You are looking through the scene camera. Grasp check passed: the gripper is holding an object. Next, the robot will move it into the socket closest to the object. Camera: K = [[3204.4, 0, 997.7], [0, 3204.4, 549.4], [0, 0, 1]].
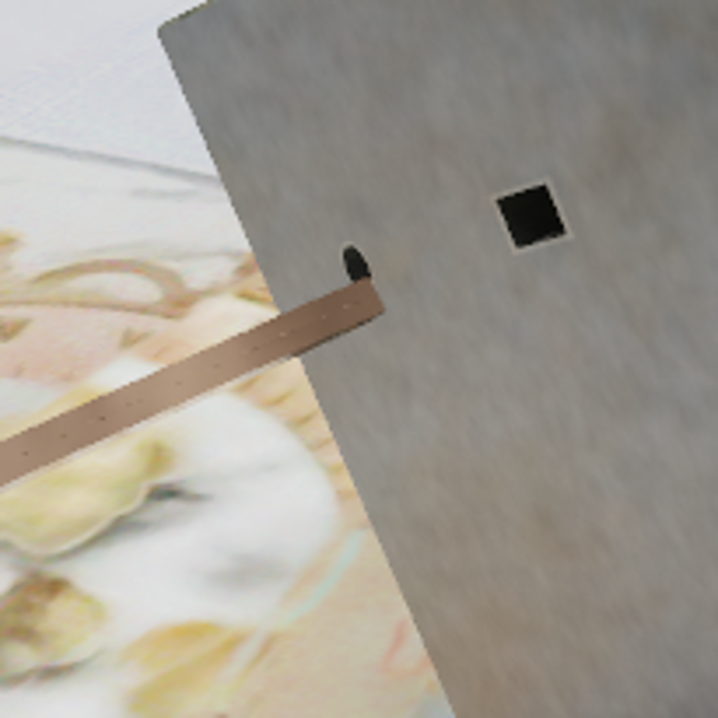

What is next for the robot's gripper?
Turn the object 8 degrees clockwise, as seen from its tail end. Move the object 0.7 mm up in the image and 0.5 mm toward the camera. Then push it straight in.

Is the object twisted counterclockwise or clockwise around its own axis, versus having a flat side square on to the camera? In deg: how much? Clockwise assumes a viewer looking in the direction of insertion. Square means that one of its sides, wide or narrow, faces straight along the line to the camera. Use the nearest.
counterclockwise, 4 degrees

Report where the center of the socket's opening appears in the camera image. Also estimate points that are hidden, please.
(531, 217)

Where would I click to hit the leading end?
(368, 299)

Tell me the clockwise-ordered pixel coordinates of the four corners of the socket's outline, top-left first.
(495, 199), (546, 183), (567, 234), (516, 249)

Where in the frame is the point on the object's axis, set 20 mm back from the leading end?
(96, 424)

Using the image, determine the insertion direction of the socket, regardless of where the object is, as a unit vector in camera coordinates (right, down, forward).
[0.72, -0.41, 0.56]

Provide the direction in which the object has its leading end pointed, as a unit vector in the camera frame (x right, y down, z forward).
[0.73, -0.43, 0.54]

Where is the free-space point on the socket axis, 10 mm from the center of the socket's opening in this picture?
(407, 270)

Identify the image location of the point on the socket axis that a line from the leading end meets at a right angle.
(367, 288)

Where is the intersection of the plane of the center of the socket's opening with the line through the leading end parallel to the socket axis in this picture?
(532, 228)

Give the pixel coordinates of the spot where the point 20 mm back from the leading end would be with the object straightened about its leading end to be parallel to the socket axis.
(95, 418)

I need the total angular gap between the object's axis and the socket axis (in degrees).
1 degree
